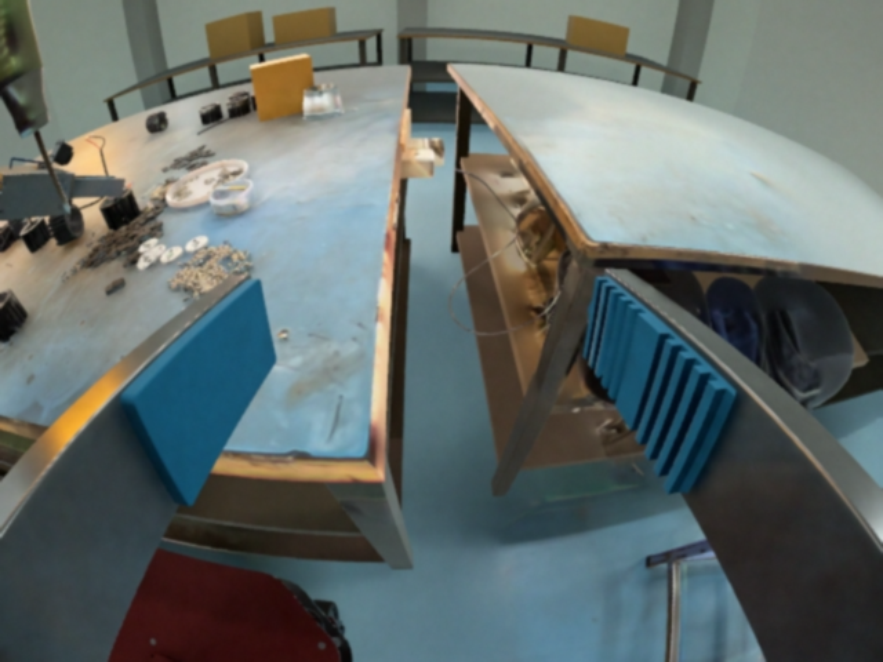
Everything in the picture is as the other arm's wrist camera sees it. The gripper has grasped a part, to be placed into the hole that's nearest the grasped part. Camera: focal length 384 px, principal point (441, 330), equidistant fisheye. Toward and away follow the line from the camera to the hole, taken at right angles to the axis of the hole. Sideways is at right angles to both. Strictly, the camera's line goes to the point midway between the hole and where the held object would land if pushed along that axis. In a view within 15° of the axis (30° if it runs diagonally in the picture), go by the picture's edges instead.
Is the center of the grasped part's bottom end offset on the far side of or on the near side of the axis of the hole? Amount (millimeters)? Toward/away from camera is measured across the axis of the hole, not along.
Unclear from this view: probably between 20.0 mm to the near side and 10.0 mm to the far side. I'd look again from closer, or from another side.
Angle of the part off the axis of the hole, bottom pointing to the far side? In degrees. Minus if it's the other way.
+5
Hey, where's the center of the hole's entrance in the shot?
(114, 197)
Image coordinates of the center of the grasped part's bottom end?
(116, 194)
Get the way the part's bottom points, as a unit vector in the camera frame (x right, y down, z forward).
[-0.04, 0.58, 0.81]
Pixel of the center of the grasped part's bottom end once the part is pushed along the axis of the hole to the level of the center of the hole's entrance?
(117, 195)
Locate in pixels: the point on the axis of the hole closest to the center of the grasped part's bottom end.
(114, 195)
